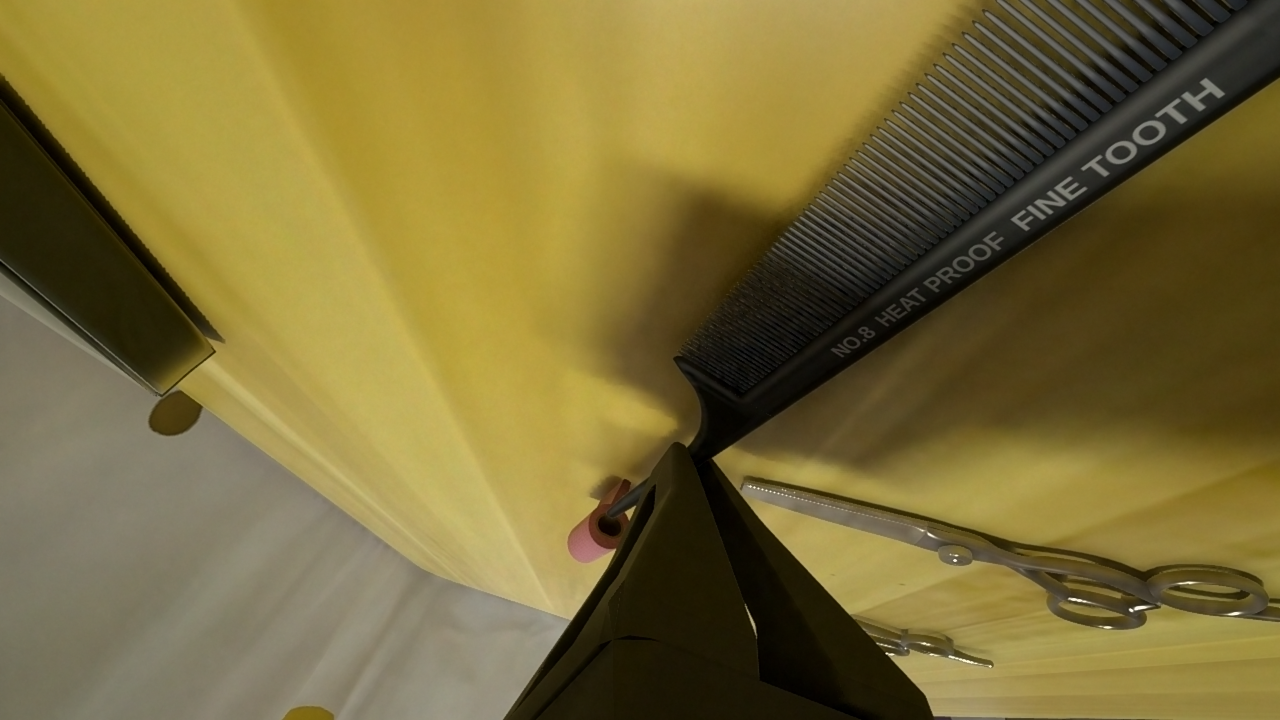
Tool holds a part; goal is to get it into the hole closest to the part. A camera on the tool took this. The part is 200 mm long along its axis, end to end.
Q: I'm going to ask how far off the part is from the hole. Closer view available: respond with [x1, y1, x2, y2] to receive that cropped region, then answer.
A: [560, 460, 660, 560]
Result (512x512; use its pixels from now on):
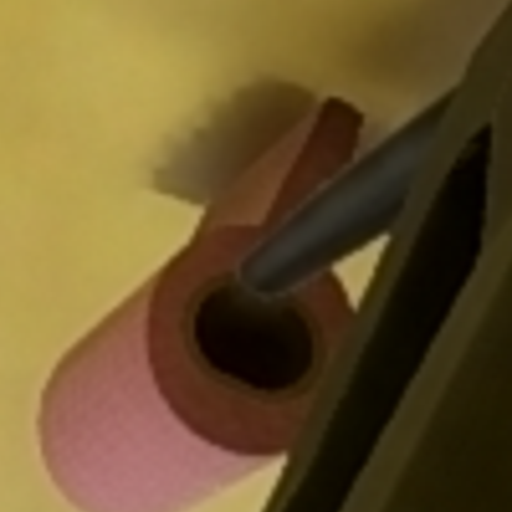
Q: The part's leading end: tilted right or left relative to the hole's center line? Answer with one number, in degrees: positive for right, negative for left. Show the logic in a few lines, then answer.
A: Leading end at (254, 283)
20 mm back along its center line: (357, 213)
If it were straight, that would be at (338, 218)
The difference has a component of 19.5 px right
At about 13.3 px/mm, that's 19.5 / 13.3 = 1.5 mm
Its back end leans asin(1.5 / 20) = 4° that way, so its leading end points left
=> -4
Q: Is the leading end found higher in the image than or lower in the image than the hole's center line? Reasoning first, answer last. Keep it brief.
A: Leading end at (254, 283), hole at (254, 337)
Gap along the axis ≈ 5.8 mm
Pushed straight in, it lands at (232, 300)
Its miss has a component of 35.5 px up in the image
Scale that way ≈ 12.98 px/mm
Offset = 35.5 / 12.98 = 2.7 mm
=> higher
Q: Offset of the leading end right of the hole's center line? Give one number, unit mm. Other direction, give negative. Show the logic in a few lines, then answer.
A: Leading end at (254, 283), hole at (254, 337)
Gap along the axis ≈ 5.8 mm
Pushed straight in, it lands at (232, 300)
Its miss has a component of 22.6 px left
Scale that way ≈ 12.06 px/mm
Offset = 22.6 / 12.06 = 1.9 mm
=> -1.9
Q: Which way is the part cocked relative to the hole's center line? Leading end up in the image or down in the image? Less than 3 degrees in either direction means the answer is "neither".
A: neither
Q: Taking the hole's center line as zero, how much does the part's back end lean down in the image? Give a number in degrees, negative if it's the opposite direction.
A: -1
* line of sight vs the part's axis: 26 degrees
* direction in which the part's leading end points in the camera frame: [-0.42, 0.50, 0.76]
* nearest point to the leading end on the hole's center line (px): (276, 321)
